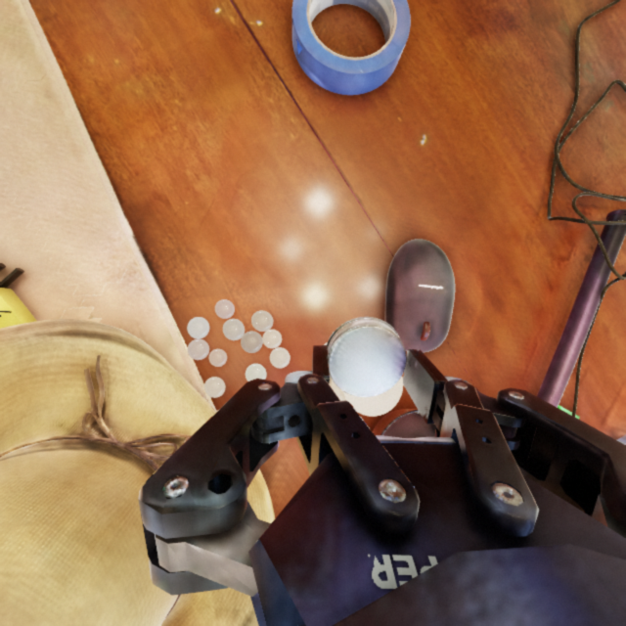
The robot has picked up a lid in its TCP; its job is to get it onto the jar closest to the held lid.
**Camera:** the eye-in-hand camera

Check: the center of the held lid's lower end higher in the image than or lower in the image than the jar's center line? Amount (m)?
0.020 m higher
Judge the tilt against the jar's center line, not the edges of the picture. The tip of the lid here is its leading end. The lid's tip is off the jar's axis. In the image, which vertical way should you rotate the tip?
Down
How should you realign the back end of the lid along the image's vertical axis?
Tilt it up
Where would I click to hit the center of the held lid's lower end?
(363, 353)
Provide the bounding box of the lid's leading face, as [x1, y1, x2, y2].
[325, 316, 401, 387]
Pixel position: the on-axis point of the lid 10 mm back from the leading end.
(366, 361)
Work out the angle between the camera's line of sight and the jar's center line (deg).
19
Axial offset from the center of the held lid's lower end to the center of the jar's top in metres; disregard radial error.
0.014 m
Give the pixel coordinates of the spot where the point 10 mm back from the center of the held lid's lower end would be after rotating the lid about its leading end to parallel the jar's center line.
(368, 355)
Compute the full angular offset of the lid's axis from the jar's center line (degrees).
20
